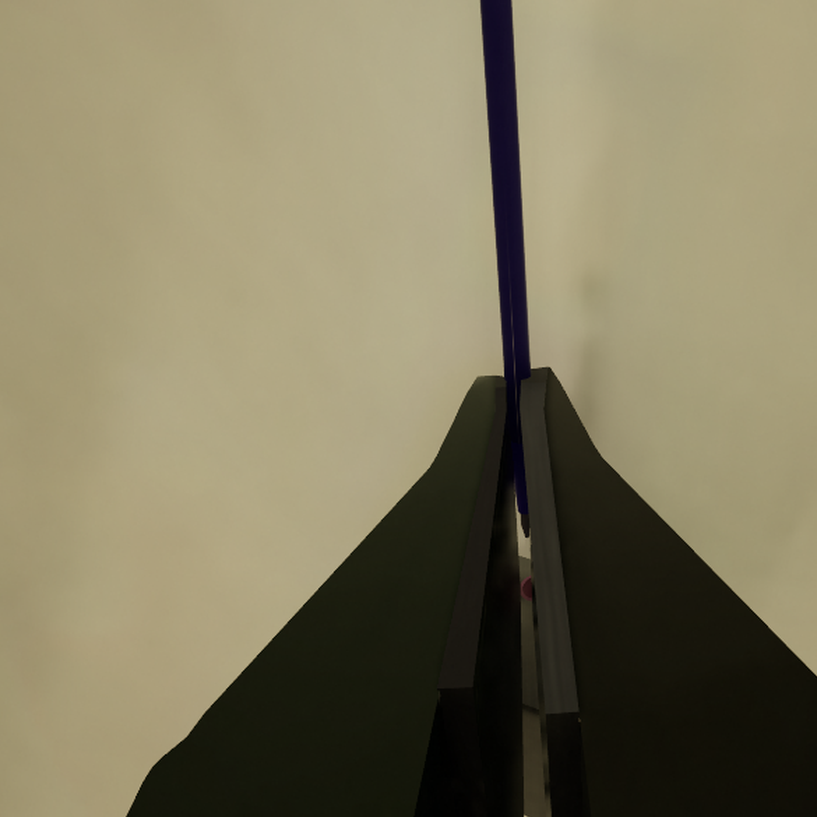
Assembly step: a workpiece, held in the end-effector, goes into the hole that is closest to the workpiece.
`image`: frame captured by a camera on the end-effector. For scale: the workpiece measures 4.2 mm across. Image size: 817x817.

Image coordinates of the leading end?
(527,536)

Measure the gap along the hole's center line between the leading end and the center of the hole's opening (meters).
0.008

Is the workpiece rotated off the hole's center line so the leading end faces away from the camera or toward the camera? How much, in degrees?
1 deg toward

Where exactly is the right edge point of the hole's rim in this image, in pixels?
(552,582)

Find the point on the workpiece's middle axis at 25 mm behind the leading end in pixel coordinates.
(519,405)

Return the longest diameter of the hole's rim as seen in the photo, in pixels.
30

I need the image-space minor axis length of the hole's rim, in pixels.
22

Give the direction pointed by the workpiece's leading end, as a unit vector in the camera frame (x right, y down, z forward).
[0.05, 0.92, 0.38]

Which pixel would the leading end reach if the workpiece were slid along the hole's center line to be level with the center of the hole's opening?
(536,574)

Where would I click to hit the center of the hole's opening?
(537,586)

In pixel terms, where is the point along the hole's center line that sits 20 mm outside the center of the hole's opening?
(514,492)

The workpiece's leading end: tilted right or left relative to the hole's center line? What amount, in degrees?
8 deg left

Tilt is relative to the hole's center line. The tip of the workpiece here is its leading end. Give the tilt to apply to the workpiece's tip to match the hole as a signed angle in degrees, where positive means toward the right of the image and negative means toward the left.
+8°

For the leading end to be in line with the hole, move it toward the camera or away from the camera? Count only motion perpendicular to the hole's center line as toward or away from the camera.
Toward

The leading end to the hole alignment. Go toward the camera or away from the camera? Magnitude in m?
0.003 m toward
